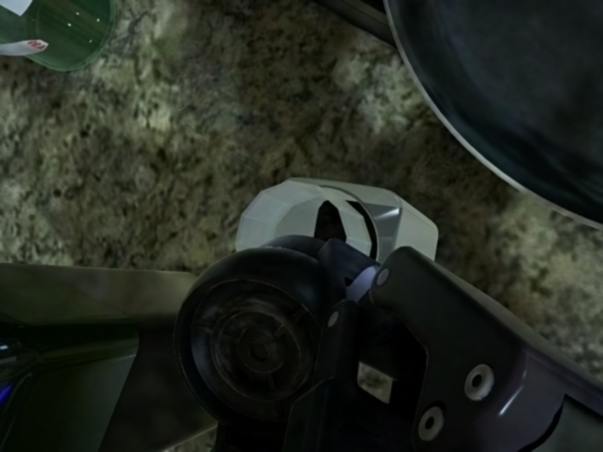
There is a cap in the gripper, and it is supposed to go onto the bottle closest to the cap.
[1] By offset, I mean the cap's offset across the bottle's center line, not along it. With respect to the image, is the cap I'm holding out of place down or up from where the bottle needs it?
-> down
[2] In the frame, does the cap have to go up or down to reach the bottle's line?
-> It has to go up in the frame.
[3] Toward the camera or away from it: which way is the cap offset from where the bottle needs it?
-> Toward
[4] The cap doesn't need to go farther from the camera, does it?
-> Yes, it does.
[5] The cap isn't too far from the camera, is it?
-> No, it isn't.
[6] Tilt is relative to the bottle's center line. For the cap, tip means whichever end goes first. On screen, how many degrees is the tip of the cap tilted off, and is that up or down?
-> 20°, up
